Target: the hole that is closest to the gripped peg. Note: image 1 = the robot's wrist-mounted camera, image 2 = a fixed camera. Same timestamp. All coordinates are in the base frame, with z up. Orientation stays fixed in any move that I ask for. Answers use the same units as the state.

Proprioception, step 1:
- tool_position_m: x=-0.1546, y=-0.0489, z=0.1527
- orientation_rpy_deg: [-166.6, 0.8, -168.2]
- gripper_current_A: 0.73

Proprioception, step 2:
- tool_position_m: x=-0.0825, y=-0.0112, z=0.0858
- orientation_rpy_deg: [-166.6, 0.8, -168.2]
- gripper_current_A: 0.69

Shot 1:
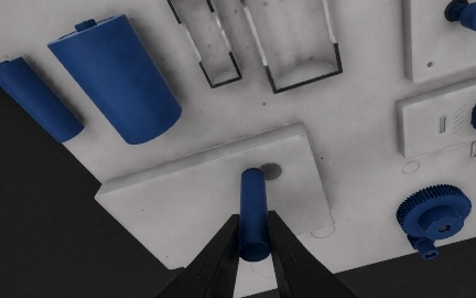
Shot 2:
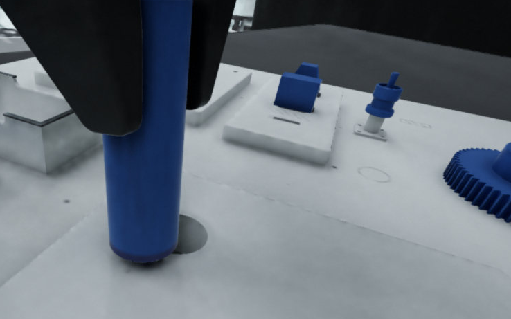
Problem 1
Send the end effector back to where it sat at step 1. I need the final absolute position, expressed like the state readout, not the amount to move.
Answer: x=-0.1546, y=-0.0489, z=0.1527
